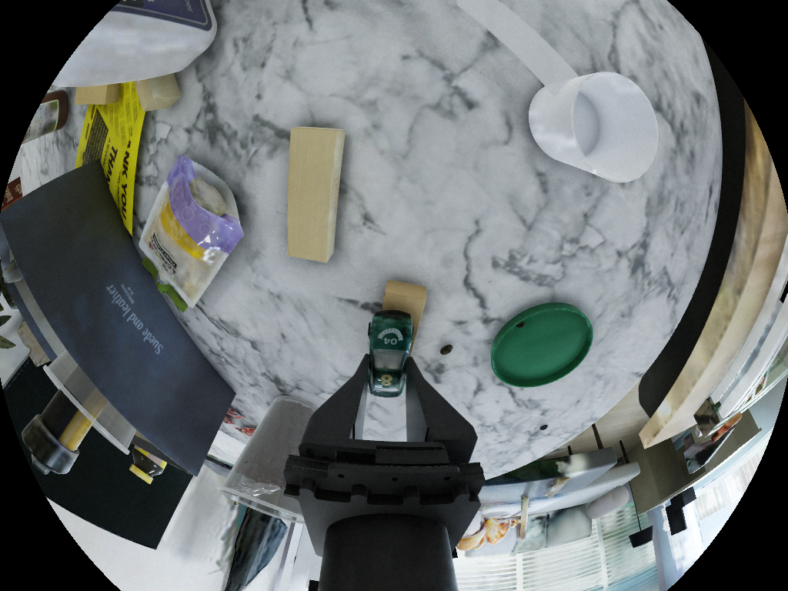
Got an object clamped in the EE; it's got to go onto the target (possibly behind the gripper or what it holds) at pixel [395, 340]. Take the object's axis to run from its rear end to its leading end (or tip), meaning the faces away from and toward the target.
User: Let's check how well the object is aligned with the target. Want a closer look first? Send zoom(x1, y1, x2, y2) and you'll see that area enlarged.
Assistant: zoom(310, 260, 450, 400)
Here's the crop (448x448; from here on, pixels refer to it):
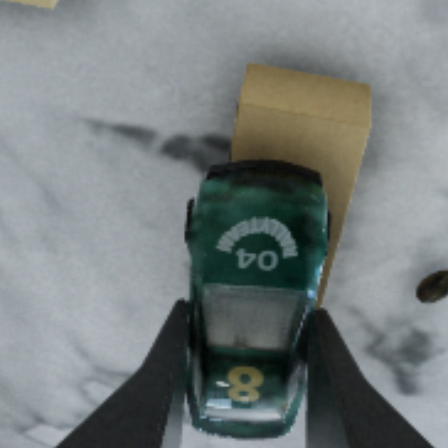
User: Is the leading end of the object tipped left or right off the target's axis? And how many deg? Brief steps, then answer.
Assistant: Leading end at [251, 279]
10 mm back along its center line: [251, 312]
If it were straight, that would be at [245, 313]
The difference has a component of 5.3 px right
At about 4.97 px/mm, that's 5.3 / 4.97 = 1.1 mm
Its rear end leans asin(1.1 / 10) = 6° that way, so its leading end points left
Final answer: Left, 6 deg
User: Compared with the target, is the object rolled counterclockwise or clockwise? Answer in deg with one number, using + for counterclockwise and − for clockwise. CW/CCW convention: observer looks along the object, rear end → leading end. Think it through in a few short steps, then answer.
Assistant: Across its leading end, its midline runs from [184, 275] to [317, 282]
Matched to the target, that would run from [185, 271] to [317, 285]
So it's rolled about 4° counterclockwise
Final answer: 4
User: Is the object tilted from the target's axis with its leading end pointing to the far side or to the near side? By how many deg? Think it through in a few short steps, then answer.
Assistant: Leading end at [251, 279]
10 mm back along its center line: [251, 312]
If it were straight, that would be at [245, 313]
The difference has a component of 1.6 px to the near side
At about 3.3 px/mm, that's 1.6 / 3.3 = 0.5 mm
Its rear end leans asin(0.5 / 10) = 3° that way, so its leading end points to the far side
Final answer: Far side, 3 deg
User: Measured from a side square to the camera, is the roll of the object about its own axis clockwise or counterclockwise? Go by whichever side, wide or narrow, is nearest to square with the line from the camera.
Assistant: Clockwise
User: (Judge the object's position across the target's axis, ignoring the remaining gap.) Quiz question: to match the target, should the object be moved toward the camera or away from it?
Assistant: Toward it
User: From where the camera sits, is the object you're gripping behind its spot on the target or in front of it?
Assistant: Behind
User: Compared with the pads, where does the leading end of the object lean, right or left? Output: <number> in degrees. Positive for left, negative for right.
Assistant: 0
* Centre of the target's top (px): [274, 256]
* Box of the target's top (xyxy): [197, 99, 373, 374]
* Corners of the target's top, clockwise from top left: [236, 99], [373, 124], [303, 374], [197, 355]
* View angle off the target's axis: 44 deg
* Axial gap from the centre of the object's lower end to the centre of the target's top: 3.6 mm
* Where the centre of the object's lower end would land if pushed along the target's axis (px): [253, 267]
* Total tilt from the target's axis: 7 deg
